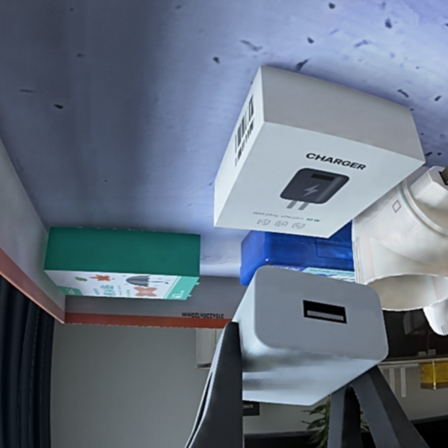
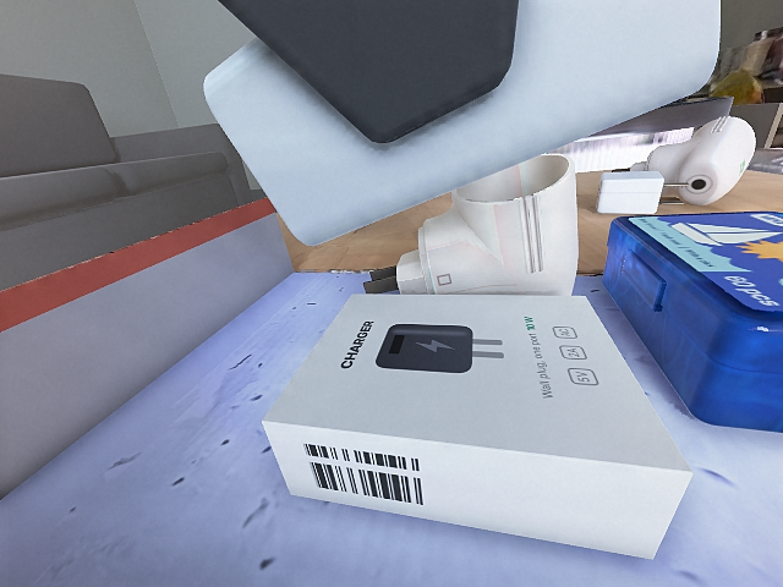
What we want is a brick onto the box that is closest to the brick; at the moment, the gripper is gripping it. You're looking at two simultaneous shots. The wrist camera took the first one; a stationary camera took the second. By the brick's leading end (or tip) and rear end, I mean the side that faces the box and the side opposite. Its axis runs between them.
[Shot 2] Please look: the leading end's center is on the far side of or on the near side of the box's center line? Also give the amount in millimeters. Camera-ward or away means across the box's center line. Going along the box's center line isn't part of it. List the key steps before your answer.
Shot 2: leading end at (464, 156), box at (453, 346)
Shot 1: leading end at (291, 313), box at (306, 196)
Let g be the gap along the axis, d the offset away from shot 2's camera, and s the offset to the right in shot 2
s ≈ 2.9 mm
In shot 2 it looks 31.0 mm out along the axis: 0.81 g + 0.59 d - 0.01 s = 31.0
In shot 1 it looks -7.5 mm across the axis (right is positive): 0.92 d - 0.39 s = -7.5
Solving: g = 43.3 mm, d = -6.9 mm
Answer: 6.9 mm to the near side
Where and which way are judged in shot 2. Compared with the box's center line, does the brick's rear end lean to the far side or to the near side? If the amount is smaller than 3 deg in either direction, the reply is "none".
near side
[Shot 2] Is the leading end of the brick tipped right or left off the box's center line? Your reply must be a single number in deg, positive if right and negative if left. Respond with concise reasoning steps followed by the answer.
Leading end at (464, 156)
10 mm back along its center line: (442, 92)
If it were straight, that would be at (464, 86)
The difference has a component of 21.5 px left
At about 6.77 px/mm, that's 21.5 / 6.77 = 3.2 mm
Its rear end leans asin(3.2 / 10) = 19° that way, so its leading end points right
Answer: 19
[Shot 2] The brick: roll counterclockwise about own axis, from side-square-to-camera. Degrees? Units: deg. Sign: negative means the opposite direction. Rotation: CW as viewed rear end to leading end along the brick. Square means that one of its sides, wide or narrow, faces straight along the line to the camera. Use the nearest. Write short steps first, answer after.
Across its leading end, its midline runs from (345, 209) to (633, 82)
Square to the camera, that would run from (342, 212) to (627, 82)
So it's rolled about 4° clockwise
Answer: -4
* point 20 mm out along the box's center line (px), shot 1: (310, 246)
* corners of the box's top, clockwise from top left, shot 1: (262, 120), (427, 162), (328, 238), (213, 227)
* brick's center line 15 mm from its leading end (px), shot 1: (293, 355)
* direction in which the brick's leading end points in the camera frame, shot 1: [0.02, -0.86, 0.51]
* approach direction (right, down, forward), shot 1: [-0.02, -0.98, 0.19]
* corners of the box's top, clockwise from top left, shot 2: (351, 293), (586, 294), (698, 475), (258, 422)
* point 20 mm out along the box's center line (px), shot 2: (451, 271)
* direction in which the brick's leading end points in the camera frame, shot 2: [0.43, 0.78, 0.46]
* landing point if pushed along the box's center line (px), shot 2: (466, 365)
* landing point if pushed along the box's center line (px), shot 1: (285, 197)
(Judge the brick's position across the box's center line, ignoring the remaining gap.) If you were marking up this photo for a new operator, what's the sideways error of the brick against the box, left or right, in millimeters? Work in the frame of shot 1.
Left, 7.5 mm
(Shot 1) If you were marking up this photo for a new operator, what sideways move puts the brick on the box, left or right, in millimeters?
Right, 7.5 mm
